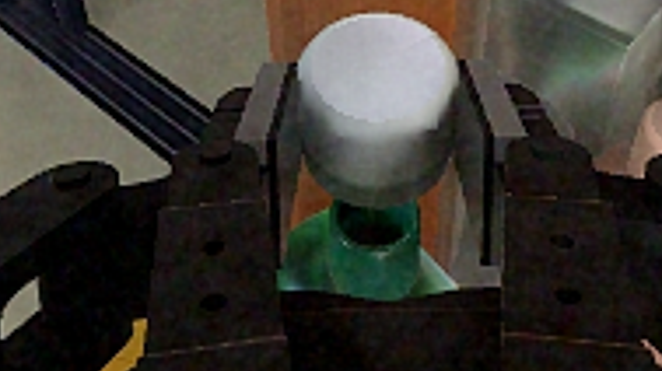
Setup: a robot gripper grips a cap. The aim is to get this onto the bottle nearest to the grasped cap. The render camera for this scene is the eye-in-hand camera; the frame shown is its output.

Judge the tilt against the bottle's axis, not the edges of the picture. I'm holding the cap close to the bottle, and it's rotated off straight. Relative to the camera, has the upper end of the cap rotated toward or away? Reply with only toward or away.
toward
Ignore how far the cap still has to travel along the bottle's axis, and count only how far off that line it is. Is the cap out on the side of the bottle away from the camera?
No
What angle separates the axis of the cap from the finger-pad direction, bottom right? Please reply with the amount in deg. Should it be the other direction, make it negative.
0
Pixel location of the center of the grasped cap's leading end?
[377, 140]
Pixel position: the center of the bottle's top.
[374, 214]
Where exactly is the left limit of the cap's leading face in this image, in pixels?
[301, 140]
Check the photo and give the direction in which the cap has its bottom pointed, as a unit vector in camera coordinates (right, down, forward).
[0.00, 0.72, 0.69]
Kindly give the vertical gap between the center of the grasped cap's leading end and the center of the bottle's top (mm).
35.9 mm
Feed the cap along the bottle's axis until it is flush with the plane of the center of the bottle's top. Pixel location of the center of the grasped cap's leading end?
[376, 243]
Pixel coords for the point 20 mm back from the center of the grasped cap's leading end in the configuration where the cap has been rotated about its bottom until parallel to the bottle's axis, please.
[377, 70]
